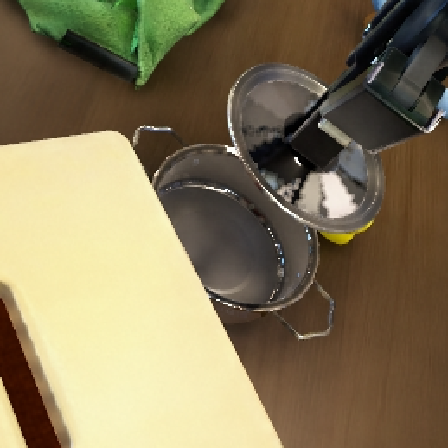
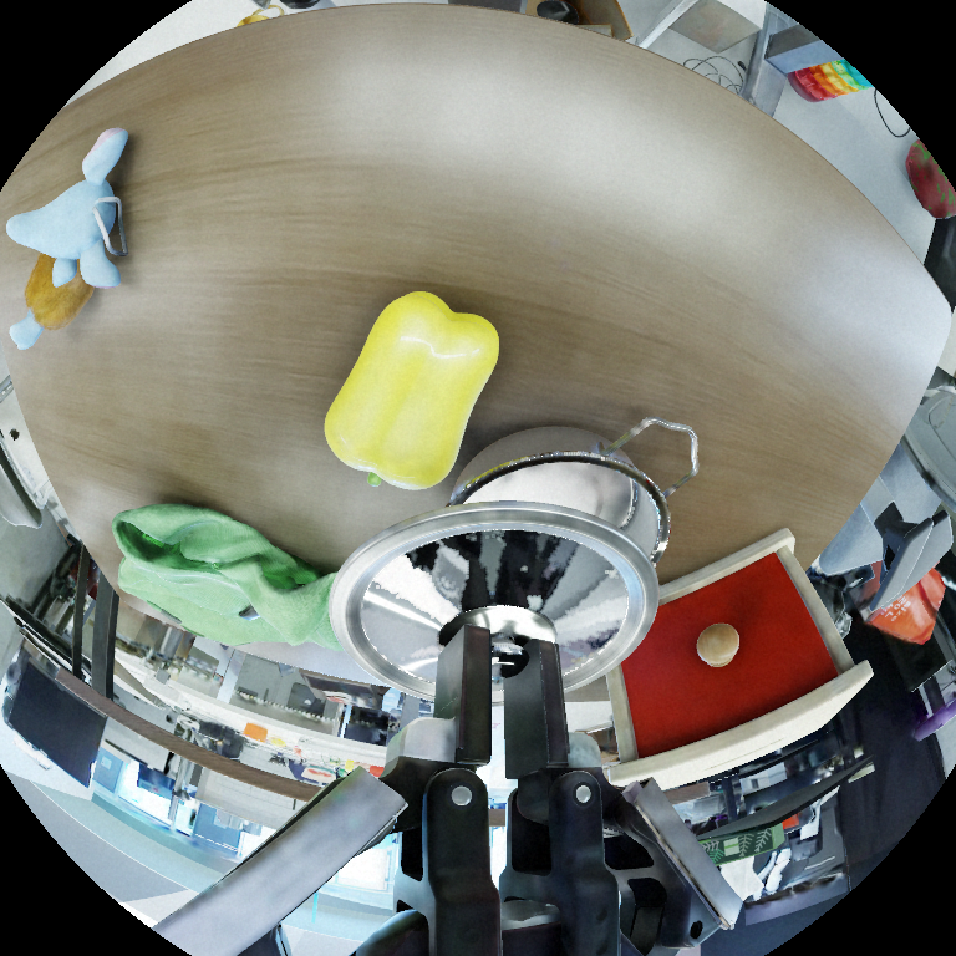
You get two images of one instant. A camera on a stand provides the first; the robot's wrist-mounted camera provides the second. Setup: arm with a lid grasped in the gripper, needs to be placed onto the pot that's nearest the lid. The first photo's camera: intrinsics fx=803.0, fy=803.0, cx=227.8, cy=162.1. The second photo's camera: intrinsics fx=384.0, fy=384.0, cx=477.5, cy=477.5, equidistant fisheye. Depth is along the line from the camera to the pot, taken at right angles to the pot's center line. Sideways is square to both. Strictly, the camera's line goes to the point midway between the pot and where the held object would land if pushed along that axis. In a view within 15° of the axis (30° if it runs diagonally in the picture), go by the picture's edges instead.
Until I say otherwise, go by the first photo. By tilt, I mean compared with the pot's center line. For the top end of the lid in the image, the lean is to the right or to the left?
right
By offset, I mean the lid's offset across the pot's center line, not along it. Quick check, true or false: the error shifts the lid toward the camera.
False
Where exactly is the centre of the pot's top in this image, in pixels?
(238, 222)
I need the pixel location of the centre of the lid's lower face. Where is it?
(306, 147)
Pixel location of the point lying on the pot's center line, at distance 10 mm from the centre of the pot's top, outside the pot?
(247, 212)
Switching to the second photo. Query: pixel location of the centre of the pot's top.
(554, 555)
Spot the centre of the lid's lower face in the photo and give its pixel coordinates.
(496, 630)
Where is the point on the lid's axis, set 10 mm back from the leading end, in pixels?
(497, 658)
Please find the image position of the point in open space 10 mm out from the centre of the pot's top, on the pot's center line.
(557, 574)
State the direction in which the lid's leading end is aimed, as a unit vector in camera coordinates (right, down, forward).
[-0.02, -0.53, 0.85]
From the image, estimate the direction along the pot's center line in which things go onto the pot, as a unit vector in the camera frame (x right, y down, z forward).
[0.03, -0.61, 0.80]
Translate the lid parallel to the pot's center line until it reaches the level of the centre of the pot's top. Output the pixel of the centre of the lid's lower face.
(495, 528)
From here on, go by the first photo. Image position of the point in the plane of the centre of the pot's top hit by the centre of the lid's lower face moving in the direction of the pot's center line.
(263, 192)
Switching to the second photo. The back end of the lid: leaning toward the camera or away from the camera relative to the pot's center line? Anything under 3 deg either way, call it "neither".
toward
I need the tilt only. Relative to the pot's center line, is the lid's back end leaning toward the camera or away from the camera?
toward
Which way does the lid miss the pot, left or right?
left
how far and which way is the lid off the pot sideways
22.2 mm left
